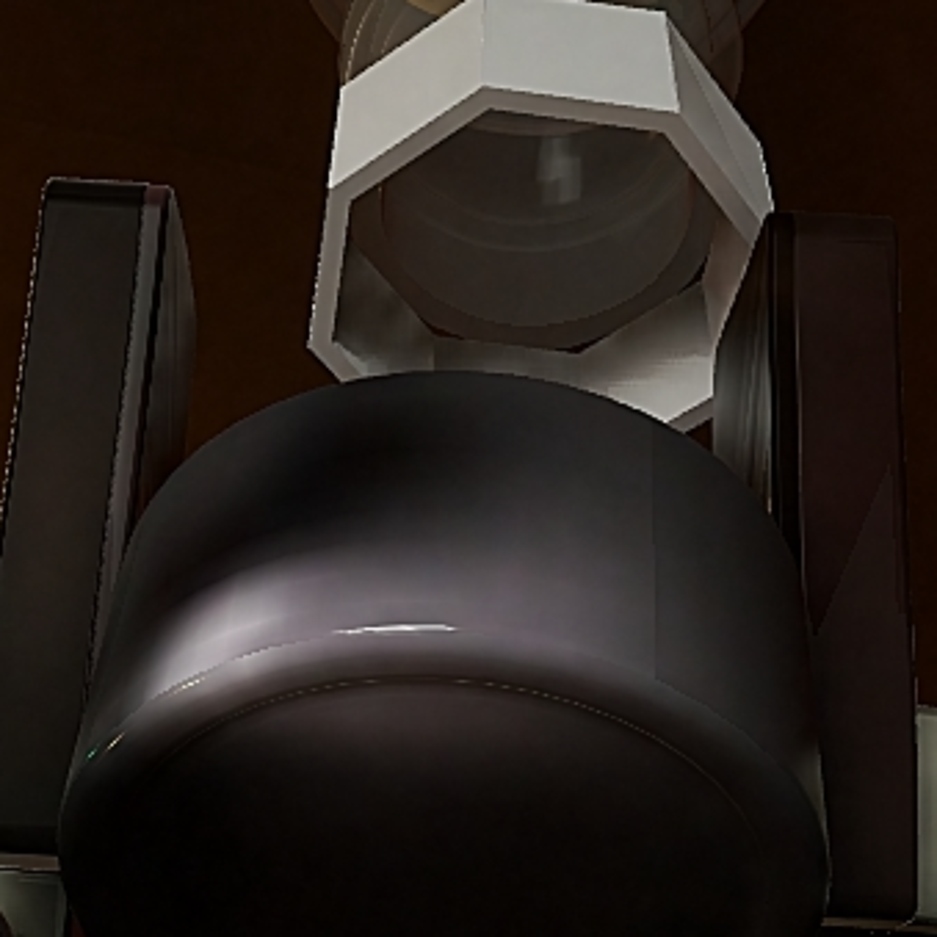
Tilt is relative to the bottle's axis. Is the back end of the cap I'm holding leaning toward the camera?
No.
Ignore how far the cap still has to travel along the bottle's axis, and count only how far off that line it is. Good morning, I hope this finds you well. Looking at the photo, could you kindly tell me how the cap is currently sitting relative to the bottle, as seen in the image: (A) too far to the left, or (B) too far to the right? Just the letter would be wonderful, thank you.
A
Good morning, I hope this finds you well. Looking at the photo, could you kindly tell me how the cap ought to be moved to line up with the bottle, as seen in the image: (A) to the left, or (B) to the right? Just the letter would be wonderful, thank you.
B
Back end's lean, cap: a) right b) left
b
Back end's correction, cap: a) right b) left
a
